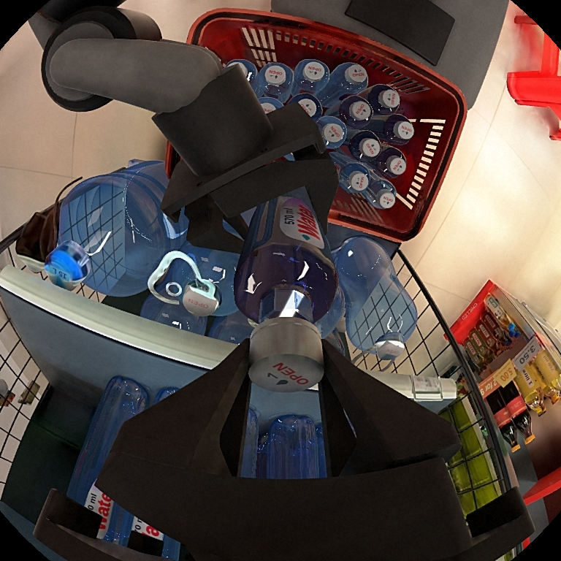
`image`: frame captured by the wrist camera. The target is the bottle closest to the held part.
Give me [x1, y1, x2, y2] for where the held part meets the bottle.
[230, 280, 350, 400]
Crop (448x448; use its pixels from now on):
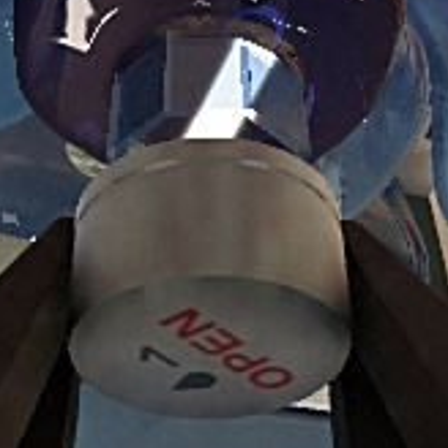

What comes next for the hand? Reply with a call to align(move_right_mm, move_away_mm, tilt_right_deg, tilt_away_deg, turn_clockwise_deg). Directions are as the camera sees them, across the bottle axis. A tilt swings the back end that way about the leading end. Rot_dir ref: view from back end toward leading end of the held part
align(0.2, -2.0, 0, -2, 0)

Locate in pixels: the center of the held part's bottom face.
[207, 225]

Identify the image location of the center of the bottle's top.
[208, 182]

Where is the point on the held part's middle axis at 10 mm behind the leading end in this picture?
[208, 291]

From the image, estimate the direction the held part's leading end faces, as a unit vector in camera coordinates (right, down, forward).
[0.00, -0.60, 0.80]

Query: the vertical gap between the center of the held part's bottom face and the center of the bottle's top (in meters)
0.0054

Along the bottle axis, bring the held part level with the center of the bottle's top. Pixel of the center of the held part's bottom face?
[207, 193]

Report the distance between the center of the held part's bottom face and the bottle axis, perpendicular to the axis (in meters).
0.0020
